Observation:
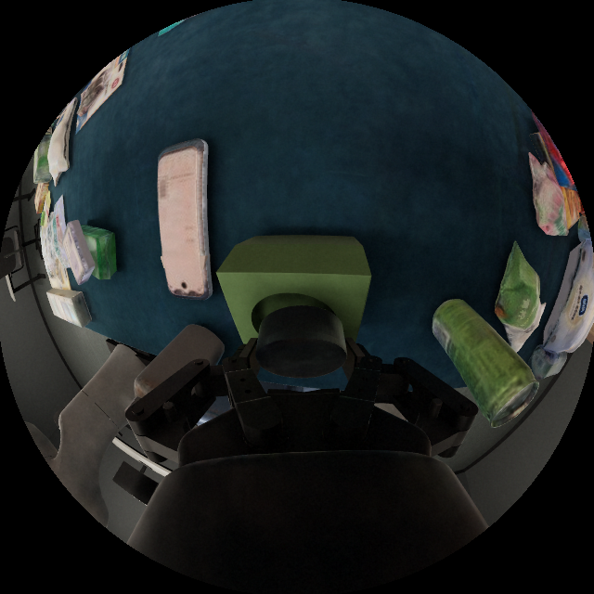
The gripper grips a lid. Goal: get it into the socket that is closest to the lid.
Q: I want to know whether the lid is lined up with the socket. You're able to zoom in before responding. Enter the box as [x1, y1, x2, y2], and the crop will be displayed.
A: [230, 250, 400, 420]
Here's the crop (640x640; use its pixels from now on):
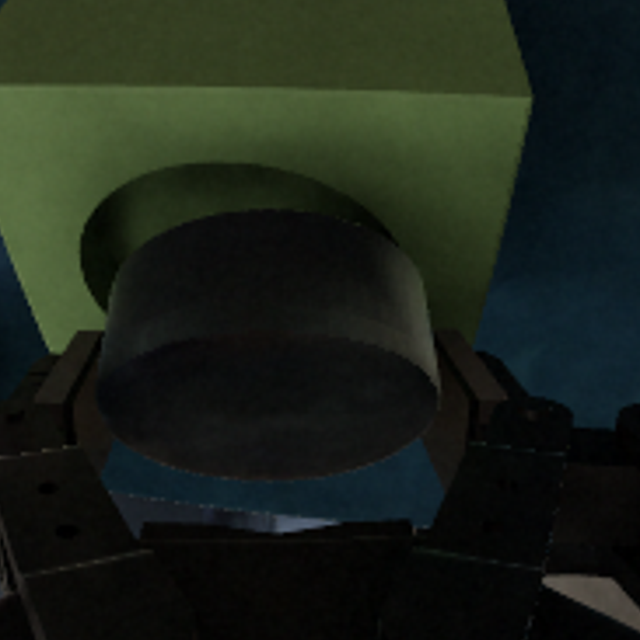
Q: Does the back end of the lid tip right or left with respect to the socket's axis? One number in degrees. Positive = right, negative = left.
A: 7
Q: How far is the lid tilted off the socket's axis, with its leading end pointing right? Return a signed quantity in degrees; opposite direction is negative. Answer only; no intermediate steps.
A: -7
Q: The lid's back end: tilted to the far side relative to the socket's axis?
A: Yes
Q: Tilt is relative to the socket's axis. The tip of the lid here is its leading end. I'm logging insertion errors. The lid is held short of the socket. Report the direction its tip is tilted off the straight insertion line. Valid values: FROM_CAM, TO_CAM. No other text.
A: TO_CAM
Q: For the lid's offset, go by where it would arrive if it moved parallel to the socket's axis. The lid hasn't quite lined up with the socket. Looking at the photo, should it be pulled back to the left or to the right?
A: It should be pulled back to the left.
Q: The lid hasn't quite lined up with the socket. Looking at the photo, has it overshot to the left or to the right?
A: It has overshot to the right.
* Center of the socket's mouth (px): [242, 287]
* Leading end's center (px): [268, 310]
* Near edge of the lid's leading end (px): [286, 207]
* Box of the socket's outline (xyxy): [79, 162, 408, 377]
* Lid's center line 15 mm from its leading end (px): [268, 377]
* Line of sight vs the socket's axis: 51°
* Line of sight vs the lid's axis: 56°
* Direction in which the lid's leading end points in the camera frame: [0.00, -0.72, 0.69]
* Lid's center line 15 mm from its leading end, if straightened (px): [259, 374]
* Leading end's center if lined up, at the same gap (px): [238, 310]
